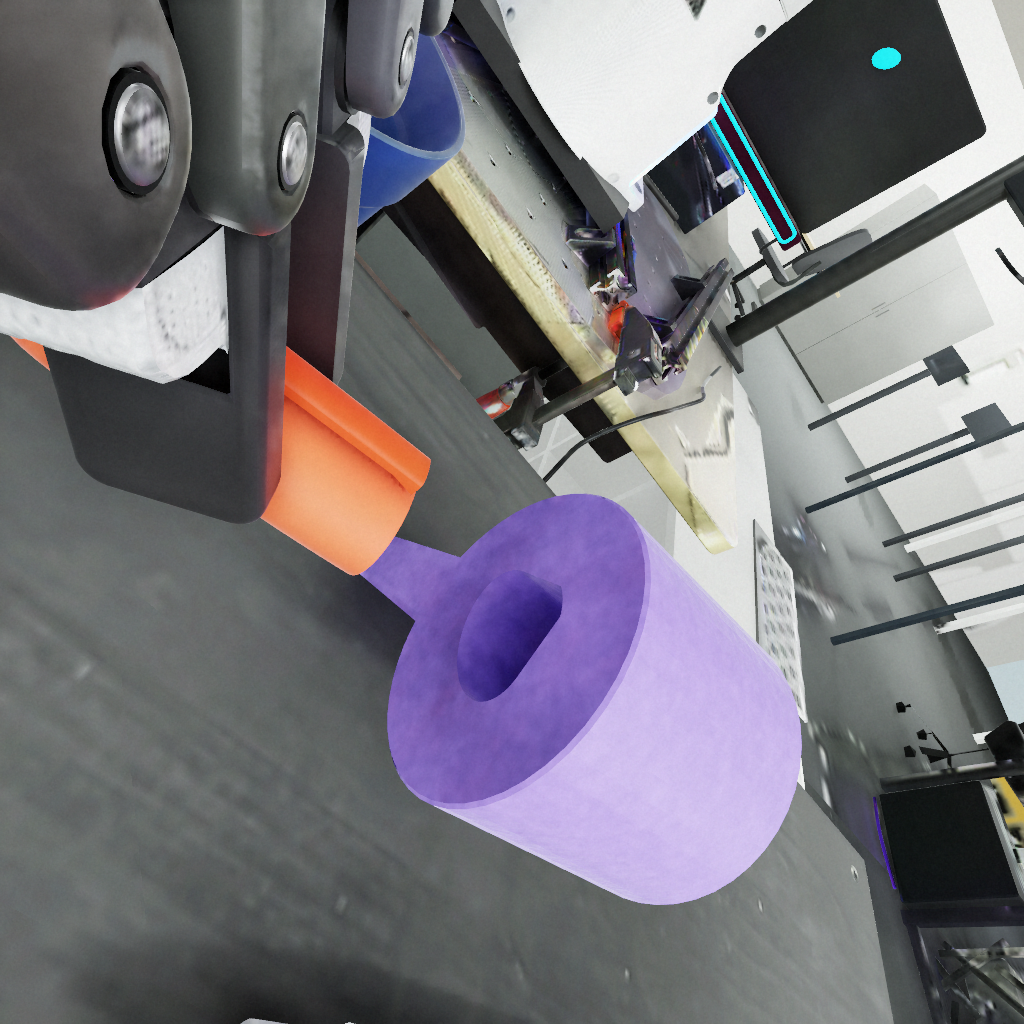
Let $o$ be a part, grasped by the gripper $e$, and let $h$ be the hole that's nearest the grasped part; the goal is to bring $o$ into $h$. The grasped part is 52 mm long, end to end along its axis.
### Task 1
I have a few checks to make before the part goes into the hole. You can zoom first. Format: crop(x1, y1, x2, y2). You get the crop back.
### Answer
crop(120, 330, 600, 810)
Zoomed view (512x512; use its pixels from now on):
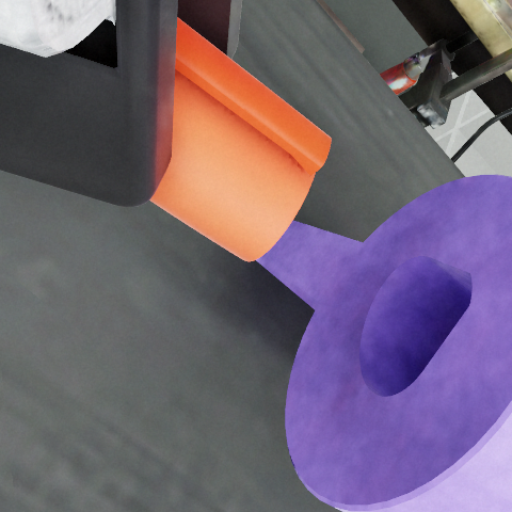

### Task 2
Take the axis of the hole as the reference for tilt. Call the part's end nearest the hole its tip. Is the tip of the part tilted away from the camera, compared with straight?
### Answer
No

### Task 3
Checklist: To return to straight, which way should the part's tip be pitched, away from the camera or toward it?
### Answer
The tip should be pitched 2° away from the camera.

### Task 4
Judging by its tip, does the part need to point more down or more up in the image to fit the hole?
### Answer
down

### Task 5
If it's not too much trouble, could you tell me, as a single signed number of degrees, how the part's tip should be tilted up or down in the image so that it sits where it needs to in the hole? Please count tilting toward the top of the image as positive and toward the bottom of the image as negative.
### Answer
-2°

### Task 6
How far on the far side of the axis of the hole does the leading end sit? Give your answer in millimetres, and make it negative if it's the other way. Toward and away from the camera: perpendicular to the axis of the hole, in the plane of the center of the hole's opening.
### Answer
4.4
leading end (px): [284, 195]
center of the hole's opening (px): [407, 318]
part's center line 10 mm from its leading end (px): [226, 154]
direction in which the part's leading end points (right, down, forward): [0.70, 0.56, 0.45]
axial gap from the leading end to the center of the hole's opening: 26.4 mm
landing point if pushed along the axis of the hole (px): [408, 289]
